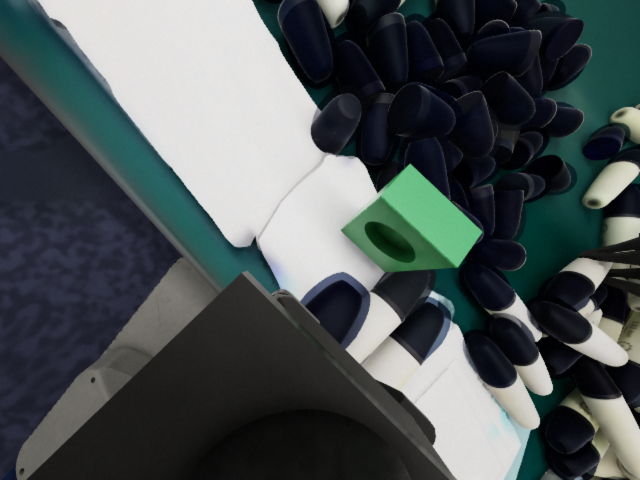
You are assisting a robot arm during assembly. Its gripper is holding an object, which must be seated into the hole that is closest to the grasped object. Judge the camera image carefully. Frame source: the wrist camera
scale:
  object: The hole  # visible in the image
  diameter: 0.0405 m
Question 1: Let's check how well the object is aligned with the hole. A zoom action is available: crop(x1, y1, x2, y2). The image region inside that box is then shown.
crop(280, 190, 430, 340)
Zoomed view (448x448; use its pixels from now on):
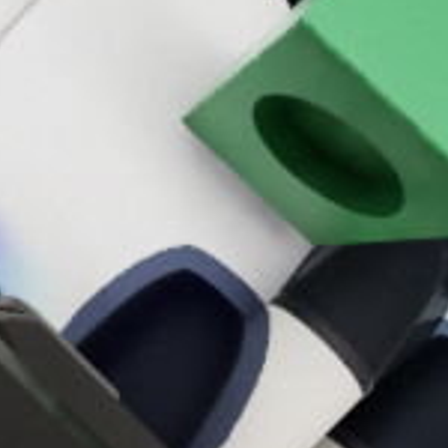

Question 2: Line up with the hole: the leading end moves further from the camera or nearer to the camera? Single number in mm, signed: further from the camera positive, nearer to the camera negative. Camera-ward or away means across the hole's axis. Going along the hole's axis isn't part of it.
-7.3

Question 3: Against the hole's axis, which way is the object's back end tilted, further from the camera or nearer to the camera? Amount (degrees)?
1.1° nearer
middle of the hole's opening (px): [323, 157]
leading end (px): [228, 278]
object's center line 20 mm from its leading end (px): [172, 345]
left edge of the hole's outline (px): [253, 104]
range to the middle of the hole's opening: 16.0 cm
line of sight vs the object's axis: 77.2°
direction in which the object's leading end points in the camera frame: [0.67, -0.70, 0.26]
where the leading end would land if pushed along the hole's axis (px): [318, 169]
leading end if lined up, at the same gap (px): [229, 270]
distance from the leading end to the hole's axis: 7.4 mm
